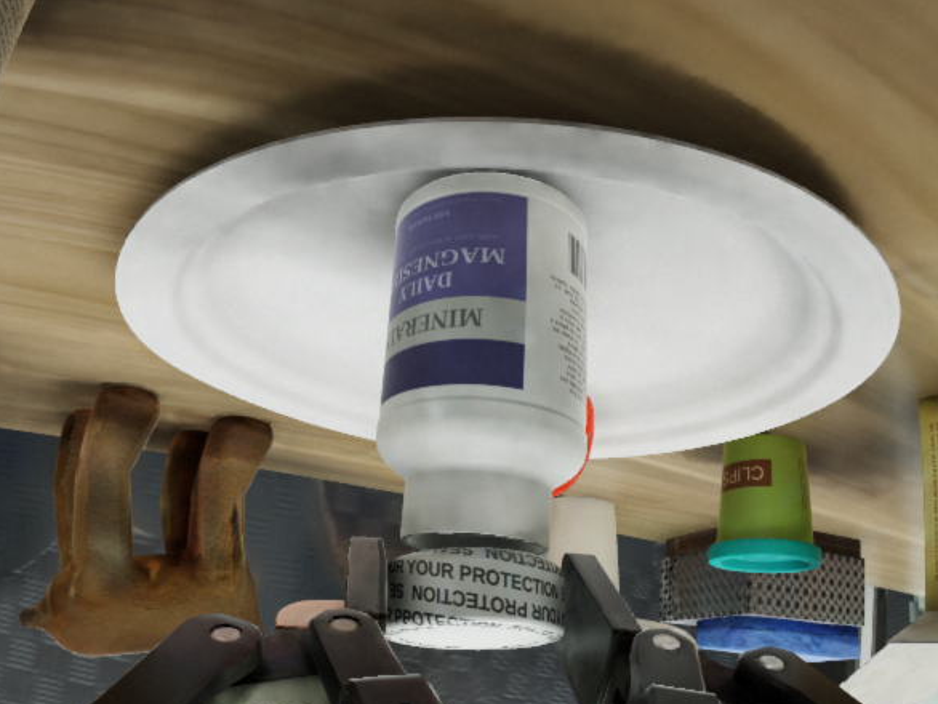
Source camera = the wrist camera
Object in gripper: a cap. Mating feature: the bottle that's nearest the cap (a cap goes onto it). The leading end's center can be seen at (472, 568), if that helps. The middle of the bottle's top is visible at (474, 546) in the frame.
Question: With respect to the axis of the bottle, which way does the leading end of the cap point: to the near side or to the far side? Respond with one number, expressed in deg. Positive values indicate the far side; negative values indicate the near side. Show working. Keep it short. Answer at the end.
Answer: If it were straight, the cap would be seen about 83° from end-on
It's seen about 77° from end-on
Its rear end leans 83 - 77 = 6° to the near side, so its leading end points to the far side
=> 6

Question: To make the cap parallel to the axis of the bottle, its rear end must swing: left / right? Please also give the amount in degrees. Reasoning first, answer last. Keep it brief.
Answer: Leading end at (472, 568)
10 mm back along its center line: (471, 614)
If it were straight, that would be at (468, 614)
The difference has a component of 3.4 px right
At about 4.66 px/mm, that's 3.4 / 4.66 = 0.7 mm
Its rear end leans asin(0.7 / 10) = 4° that way, so its leading end points left
=> 4 deg left
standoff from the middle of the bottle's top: 4.5 mm
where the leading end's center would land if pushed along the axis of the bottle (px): (473, 548)
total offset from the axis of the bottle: 2.4 mm
